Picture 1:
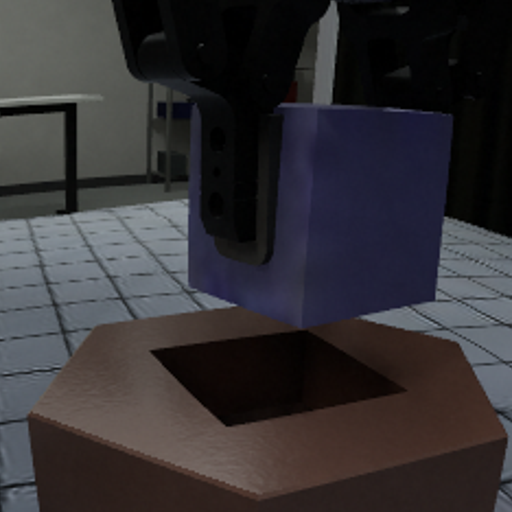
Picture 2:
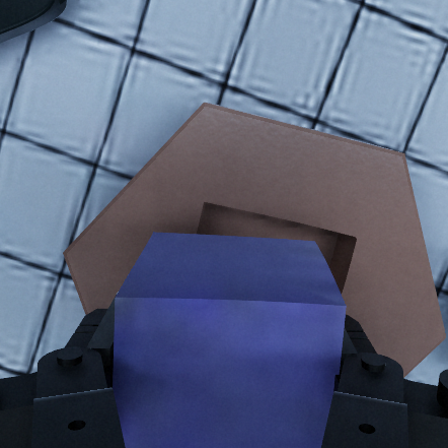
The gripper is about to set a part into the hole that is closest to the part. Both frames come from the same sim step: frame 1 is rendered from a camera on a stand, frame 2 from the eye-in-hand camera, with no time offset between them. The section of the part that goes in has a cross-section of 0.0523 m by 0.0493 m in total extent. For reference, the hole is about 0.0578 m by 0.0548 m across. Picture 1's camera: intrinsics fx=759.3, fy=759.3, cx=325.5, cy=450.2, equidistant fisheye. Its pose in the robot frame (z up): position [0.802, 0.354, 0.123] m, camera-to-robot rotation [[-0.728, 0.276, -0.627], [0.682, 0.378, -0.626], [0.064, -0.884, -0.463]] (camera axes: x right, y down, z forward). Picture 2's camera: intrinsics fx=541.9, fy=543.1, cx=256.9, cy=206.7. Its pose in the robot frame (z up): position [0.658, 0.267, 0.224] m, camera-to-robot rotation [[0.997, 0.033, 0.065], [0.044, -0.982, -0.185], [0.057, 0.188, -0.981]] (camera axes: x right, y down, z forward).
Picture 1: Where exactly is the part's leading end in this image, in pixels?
(309, 292)
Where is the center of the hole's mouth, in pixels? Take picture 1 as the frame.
(271, 369)
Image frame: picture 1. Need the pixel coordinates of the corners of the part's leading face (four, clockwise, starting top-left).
(186, 287), (315, 266), (435, 300), (301, 329)
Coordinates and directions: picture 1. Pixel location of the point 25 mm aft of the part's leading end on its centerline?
(312, 204)
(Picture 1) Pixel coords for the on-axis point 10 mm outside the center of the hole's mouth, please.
(272, 336)
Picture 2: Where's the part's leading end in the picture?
(230, 315)
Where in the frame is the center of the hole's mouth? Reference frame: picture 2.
(261, 297)
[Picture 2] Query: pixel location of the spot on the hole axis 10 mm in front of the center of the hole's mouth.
(263, 307)
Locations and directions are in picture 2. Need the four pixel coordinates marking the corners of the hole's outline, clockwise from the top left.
(204, 200), (358, 236), (314, 386), (167, 355)
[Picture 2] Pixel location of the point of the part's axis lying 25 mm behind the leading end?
(230, 354)
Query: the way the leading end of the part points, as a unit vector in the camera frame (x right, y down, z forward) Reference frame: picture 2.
[-0.06, -0.22, 0.97]
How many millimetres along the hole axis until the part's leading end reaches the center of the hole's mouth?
21.4 mm
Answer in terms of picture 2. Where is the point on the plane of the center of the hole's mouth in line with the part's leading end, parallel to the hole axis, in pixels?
(229, 292)
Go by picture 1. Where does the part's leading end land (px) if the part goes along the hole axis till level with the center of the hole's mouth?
(305, 363)
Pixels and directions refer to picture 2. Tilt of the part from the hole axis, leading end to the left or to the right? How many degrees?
0°
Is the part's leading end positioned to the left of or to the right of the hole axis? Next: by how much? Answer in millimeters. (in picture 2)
11.0 mm left
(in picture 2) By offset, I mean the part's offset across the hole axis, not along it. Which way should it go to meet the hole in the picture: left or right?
Right
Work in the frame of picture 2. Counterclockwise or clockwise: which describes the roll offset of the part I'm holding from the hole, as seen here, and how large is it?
Counterclockwise, 10°.
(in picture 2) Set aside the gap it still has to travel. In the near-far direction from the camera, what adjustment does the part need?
Move it farther from the camera.
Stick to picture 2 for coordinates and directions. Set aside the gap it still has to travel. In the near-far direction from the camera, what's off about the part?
It's too near the camera.
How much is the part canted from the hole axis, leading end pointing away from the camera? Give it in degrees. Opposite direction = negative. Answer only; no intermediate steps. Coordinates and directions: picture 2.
-2
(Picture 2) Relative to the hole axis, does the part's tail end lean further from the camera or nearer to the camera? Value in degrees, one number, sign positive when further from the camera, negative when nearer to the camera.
+2
